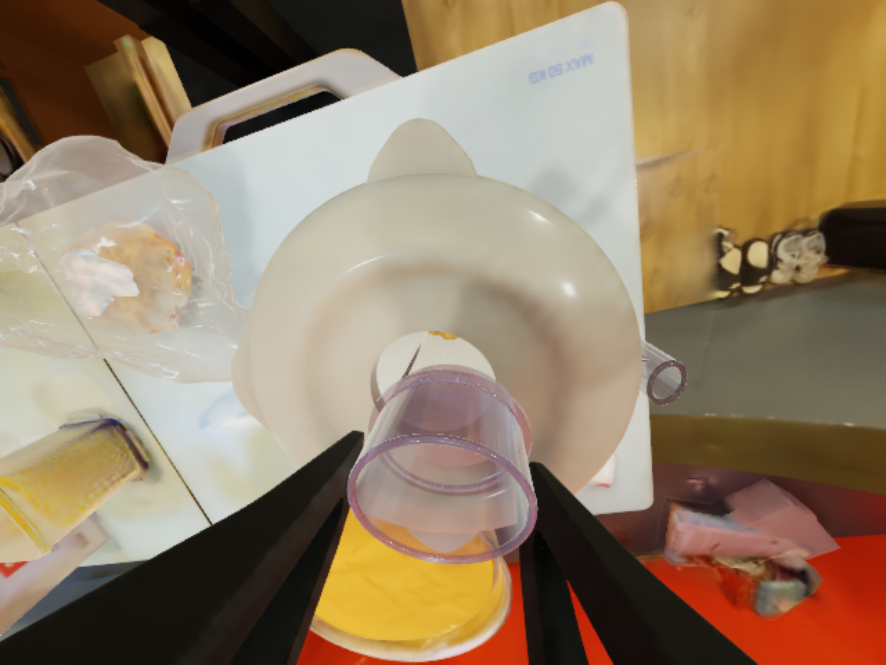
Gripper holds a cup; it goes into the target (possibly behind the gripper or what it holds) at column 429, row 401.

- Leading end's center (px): (450, 419)
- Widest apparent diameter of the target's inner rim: 279 px
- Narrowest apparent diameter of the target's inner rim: 241 px
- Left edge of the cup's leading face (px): (387, 407)
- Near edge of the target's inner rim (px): (453, 262)
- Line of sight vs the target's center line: 33°
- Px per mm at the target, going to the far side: 2.6
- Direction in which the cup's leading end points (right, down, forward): [0.11, -0.44, 0.89]
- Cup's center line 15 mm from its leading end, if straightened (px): (446, 453)
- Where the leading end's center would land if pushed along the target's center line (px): (452, 406)
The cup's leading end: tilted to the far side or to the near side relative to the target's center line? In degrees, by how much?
7° to the near side
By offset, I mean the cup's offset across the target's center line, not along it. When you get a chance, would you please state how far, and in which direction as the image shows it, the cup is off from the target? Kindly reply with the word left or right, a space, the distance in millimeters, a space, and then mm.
right 7.8 mm
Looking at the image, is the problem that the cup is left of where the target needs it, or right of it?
It's right of it.
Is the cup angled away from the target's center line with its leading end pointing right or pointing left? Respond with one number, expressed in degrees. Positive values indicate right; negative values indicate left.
0
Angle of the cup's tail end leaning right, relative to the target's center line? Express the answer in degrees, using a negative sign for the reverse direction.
0
